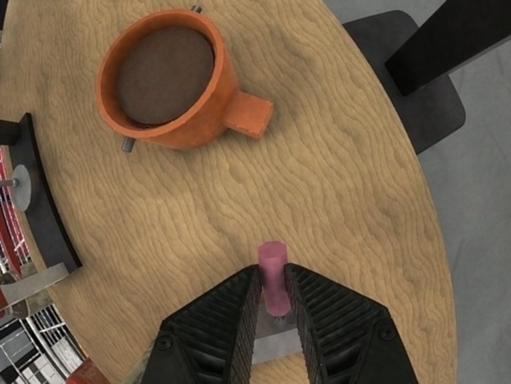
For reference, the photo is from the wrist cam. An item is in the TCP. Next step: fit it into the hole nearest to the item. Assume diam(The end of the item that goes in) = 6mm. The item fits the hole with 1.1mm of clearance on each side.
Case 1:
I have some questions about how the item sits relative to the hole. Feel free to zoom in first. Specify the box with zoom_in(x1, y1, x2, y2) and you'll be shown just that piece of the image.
zoom_in(220, 270, 320, 370)
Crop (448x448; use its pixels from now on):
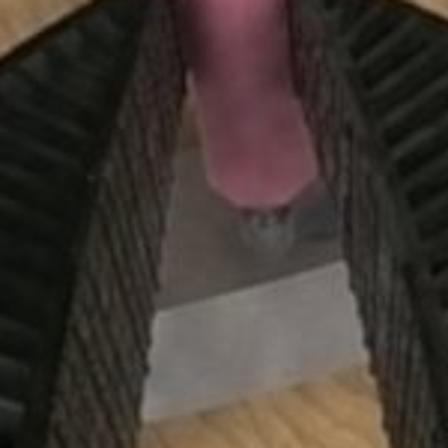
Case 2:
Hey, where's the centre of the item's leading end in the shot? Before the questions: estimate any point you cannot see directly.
(270, 253)
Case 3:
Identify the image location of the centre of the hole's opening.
(317, 215)
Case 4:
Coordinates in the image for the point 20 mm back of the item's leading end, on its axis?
(260, 155)
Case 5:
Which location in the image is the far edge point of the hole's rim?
(315, 189)
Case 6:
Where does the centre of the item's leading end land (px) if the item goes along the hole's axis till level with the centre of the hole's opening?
(270, 257)
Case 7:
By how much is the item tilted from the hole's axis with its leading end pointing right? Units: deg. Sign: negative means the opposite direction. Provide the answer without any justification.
1
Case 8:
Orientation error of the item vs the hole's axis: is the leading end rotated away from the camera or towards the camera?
towards
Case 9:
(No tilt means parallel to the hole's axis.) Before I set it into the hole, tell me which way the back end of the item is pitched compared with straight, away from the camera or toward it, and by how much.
Away from the camera by 5°
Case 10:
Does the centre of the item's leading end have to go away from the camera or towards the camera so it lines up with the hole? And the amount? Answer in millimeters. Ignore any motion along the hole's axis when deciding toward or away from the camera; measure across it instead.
5.9 mm away
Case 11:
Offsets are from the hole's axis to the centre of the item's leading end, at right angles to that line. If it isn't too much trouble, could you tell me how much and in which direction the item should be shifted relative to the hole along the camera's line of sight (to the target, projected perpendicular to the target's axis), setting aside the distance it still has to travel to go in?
5.9 mm away from the camera
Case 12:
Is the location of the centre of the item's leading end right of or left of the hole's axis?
left
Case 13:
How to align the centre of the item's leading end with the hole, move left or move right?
right
